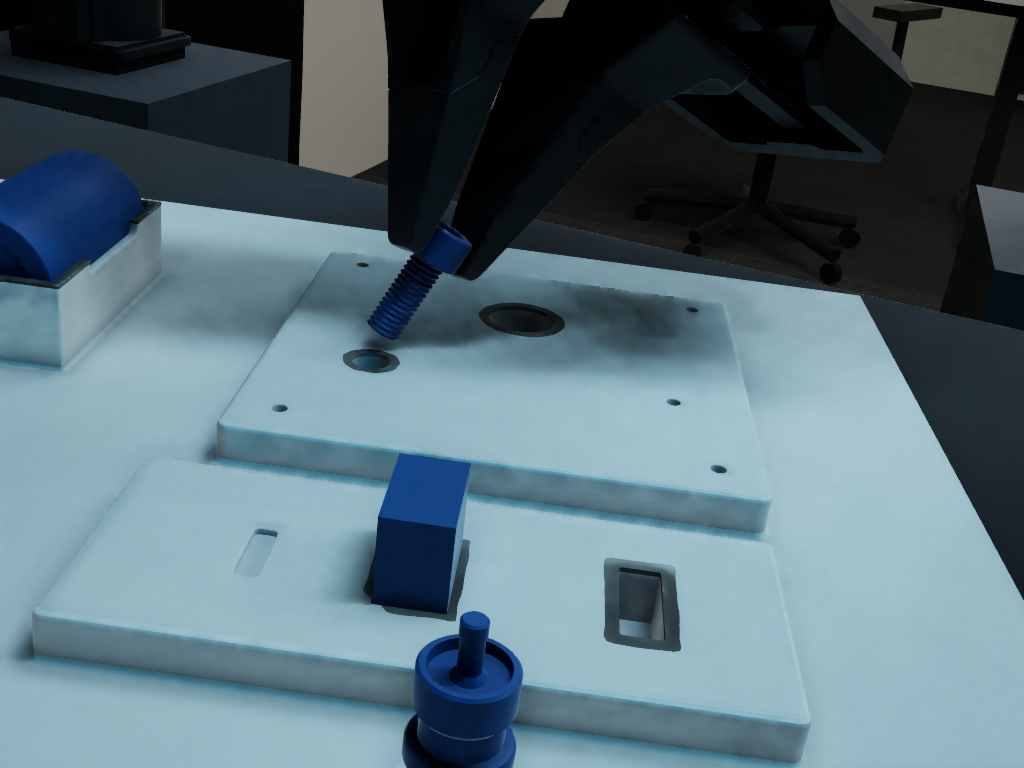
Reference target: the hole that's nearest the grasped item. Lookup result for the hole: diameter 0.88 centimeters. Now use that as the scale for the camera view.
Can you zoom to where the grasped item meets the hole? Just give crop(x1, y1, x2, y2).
crop(300, 210, 490, 400)
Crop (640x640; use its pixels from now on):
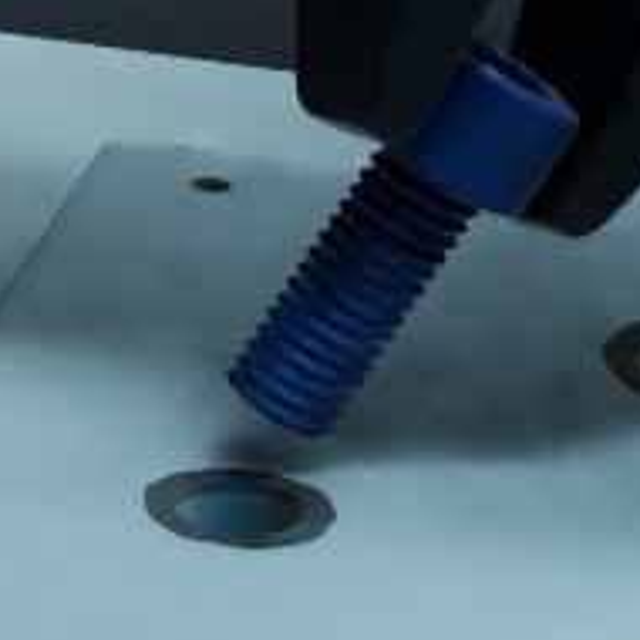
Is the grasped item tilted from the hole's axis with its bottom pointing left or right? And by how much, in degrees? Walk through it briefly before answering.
Bottom at (275, 407)
20 mm back along its center line: (436, 169)
If it were straight, that would be at (296, 131)
The difference has a component of 143.6 px right
At about 15.0 px/mm, that's 143.6 / 15.0 = 9.6 mm
Its top leans asin(9.6 / 20) = 29° that way, so its bottom points left
So: left, 29°
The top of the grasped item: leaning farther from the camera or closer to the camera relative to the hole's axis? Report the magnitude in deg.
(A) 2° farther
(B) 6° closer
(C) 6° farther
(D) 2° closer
C
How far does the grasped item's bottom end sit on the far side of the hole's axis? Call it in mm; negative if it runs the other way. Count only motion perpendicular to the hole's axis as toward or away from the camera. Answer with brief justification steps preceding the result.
Bottom at (275, 407), hole at (239, 507)
Gap along the axis ≈ 4.0 mm
Pushed straight in, it lands at (271, 460)
Its miss has a component of 48.7 px farther from the camera
Scale that way ≈ 6.0 px/mm
Offset = 48.7 / 6.0 = 8.1 mm
So: 8.1
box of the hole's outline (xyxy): [173, 480, 306, 534]
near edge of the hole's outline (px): (237, 534)
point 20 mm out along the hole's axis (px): (260, 227)
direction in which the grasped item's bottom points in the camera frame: [-0.57, 0.79, 0.22]
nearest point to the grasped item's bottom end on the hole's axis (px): (243, 452)
